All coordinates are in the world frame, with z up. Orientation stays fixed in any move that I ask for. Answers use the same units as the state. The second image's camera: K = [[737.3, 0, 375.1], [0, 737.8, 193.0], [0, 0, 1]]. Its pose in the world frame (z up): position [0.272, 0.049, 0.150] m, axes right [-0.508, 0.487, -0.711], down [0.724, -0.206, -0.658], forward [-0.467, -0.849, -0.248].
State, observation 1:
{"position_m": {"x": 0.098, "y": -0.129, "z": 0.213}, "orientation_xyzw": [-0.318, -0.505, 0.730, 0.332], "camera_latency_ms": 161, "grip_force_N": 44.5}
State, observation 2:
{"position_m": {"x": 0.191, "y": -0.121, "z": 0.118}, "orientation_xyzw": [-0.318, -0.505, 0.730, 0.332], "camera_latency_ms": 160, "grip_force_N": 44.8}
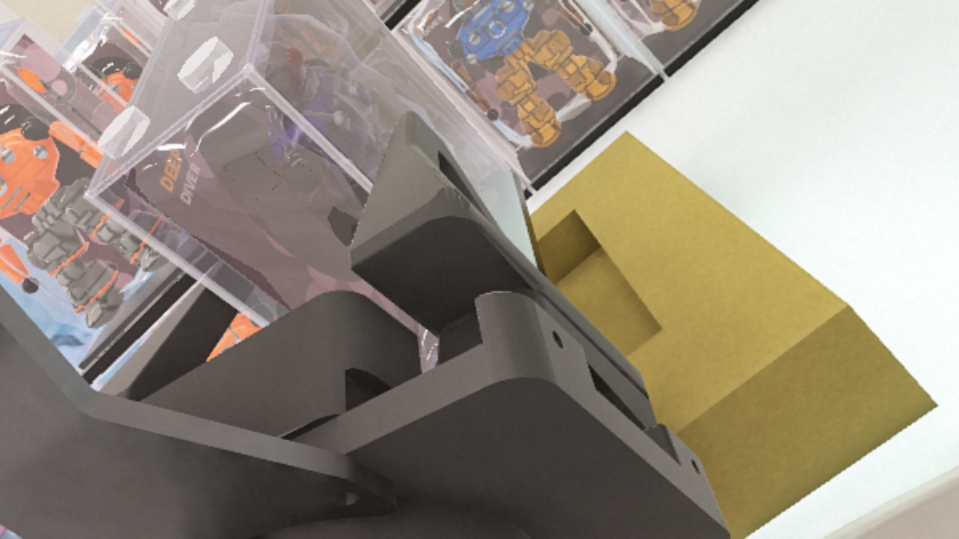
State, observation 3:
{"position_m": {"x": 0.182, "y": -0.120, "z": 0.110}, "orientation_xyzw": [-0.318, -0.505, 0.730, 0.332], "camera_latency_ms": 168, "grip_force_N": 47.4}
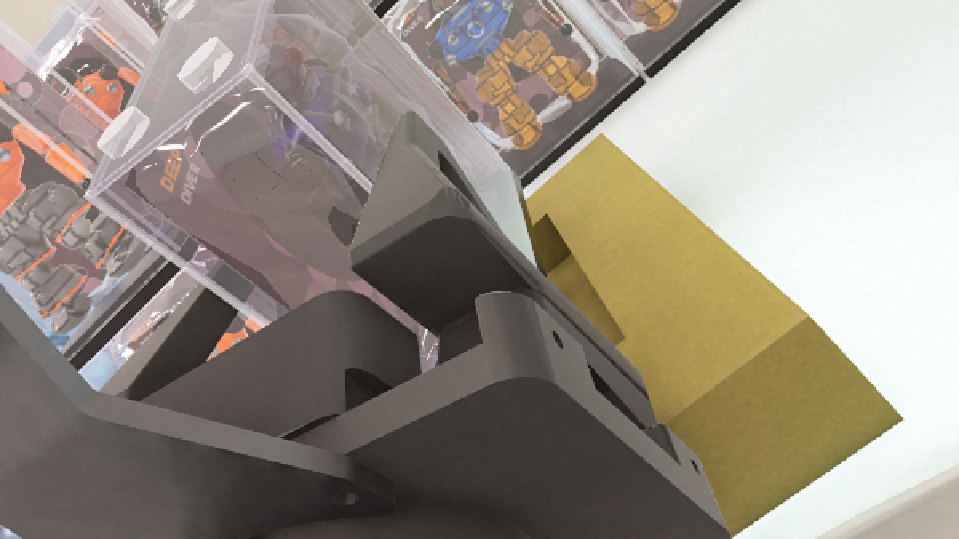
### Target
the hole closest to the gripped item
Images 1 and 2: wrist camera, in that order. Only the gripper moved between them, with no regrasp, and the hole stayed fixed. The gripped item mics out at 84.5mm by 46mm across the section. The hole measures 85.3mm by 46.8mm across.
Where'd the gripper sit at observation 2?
{"x": 0.191, "y": -0.121, "z": 0.118}
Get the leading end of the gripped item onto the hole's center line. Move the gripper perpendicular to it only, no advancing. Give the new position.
{"x": 0.177, "y": -0.117, "z": 0.110}
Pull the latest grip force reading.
47.4 N
